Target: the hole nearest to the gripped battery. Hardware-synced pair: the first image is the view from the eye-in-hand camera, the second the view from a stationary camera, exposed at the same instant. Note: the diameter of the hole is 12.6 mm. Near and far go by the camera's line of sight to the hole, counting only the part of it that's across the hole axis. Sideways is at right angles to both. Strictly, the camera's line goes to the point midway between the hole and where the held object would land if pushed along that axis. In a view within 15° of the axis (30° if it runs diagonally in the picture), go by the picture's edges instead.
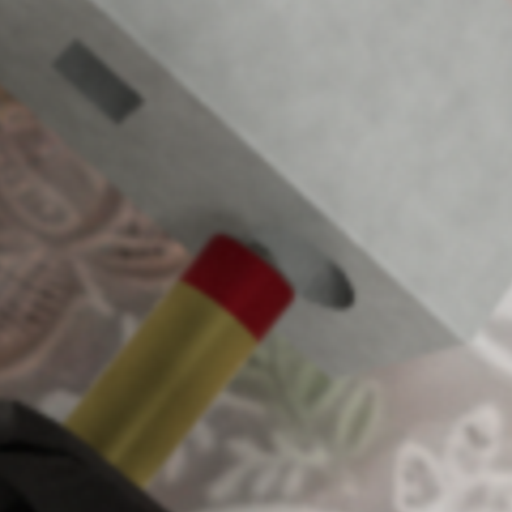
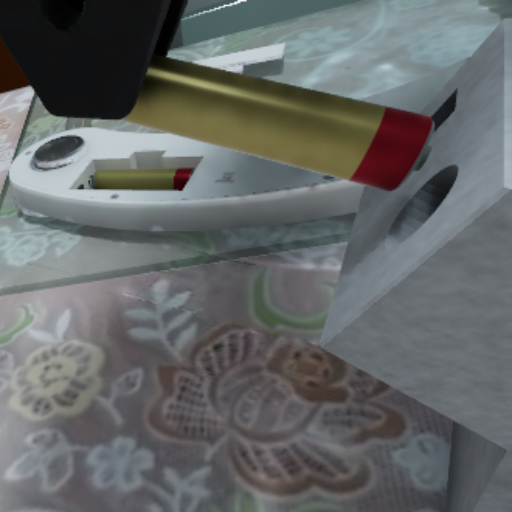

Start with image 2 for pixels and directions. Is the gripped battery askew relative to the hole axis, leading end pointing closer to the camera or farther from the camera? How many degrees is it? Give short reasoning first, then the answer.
If it were straight, the gripped battery would be seen about 76° from end-on
It's seen about 79° from end-on
Its back end leans 79 - 76 = 3° farther from the camera, so its leading end points closer to the camera
Answer: 3° closer
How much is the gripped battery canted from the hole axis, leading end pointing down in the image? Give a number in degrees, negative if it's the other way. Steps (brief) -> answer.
Leading end at (424,158)
30 mm back along its center line: (215,107)
If it were straight, that would be at (233,65)
The difference has a component of 45.4 px down in the image
At about 7.82 px/mm, that's 45.4 / 7.82 = 5.8 mm
Its back end leans asin(5.8 / 30) = 11° that way, so its leading end points up in the image
Answer: -11
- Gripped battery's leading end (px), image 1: (265,251)
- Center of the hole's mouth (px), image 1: (301,267)
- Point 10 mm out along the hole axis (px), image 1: (245,341)
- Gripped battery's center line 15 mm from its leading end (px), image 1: (170,371)
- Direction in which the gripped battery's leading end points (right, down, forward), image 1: [0.62, -0.78, 0.11]
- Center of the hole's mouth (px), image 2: (419,207)
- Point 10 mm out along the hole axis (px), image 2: (353,175)
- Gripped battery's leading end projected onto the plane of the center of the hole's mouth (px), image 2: (444,168)
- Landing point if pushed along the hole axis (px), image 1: (282,229)
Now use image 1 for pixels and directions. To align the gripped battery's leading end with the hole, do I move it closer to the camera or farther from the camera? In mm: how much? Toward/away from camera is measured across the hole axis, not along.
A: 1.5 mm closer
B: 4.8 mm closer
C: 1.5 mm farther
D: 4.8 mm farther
D
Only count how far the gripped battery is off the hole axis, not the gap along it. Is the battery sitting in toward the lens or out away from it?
in
